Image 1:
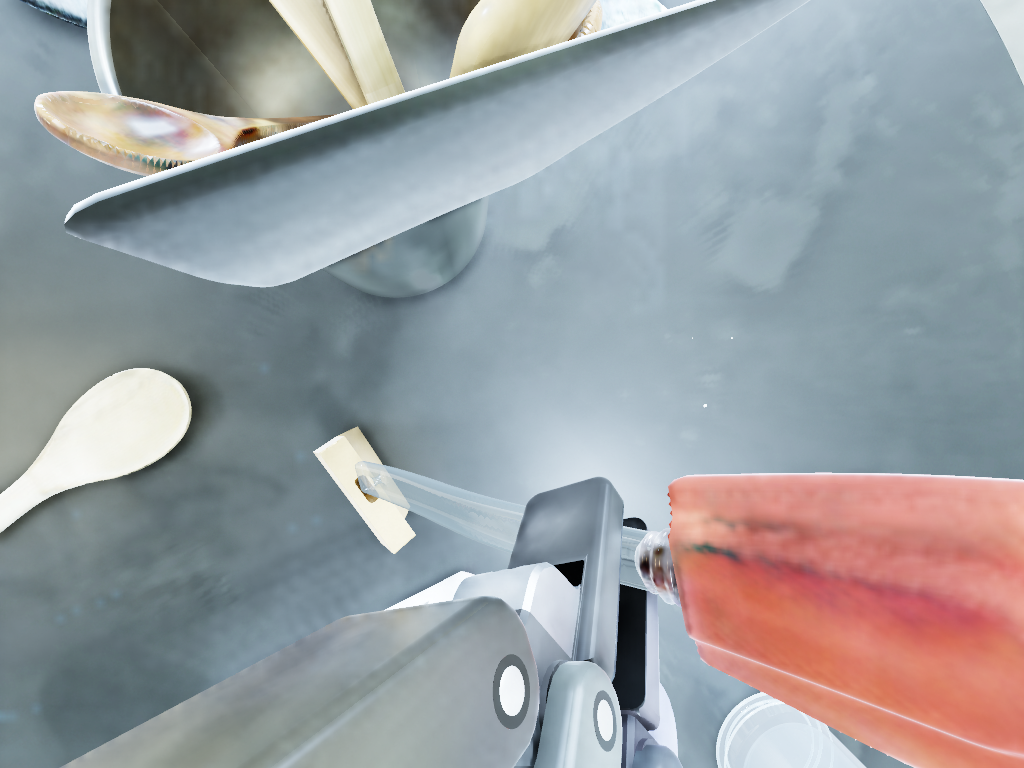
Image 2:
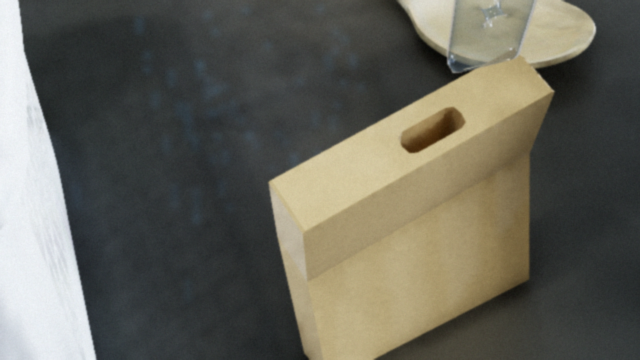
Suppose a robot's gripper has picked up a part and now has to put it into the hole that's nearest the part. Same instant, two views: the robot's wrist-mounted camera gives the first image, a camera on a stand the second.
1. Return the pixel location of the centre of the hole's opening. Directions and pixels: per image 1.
(367, 488)
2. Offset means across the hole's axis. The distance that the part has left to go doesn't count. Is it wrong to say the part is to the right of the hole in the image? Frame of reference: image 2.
No
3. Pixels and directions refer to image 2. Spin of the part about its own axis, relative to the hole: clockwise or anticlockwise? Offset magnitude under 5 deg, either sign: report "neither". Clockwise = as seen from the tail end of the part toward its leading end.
clockwise
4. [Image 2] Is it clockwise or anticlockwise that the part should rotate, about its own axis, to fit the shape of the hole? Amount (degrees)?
18 deg anticlockwise
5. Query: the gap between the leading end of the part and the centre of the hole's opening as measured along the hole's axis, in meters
0.0202
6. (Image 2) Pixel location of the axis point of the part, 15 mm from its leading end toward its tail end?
(491, 24)
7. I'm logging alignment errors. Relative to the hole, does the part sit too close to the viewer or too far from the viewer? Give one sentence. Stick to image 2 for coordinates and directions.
It sits too far from the viewer.
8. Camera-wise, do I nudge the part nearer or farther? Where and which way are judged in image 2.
nearer
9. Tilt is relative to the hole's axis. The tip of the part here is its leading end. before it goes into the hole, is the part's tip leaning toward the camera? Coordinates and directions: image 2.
no
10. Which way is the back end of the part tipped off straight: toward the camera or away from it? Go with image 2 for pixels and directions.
The back end is tipped toward the camera.
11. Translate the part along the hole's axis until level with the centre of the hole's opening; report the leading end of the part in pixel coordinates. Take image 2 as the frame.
(469, 107)
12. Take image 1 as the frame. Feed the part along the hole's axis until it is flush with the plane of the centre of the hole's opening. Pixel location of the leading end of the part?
(354, 473)
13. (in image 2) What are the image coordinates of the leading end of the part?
(481, 58)
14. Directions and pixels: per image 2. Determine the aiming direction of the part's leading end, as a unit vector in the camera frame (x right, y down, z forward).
[0.05, 0.33, 0.94]
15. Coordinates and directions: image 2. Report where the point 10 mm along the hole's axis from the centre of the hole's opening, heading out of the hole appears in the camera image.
(436, 107)
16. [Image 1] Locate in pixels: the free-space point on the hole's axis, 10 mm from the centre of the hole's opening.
(371, 490)
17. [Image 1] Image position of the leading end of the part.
(362, 476)
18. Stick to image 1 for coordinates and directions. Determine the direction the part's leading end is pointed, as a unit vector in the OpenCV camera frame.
[-0.62, 0.08, 0.78]
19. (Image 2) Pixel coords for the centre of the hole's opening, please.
(432, 129)
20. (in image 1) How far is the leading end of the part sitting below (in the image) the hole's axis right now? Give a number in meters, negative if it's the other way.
-0.0088
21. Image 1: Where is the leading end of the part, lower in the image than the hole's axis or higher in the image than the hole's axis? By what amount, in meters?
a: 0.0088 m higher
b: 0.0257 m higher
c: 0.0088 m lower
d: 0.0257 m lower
a
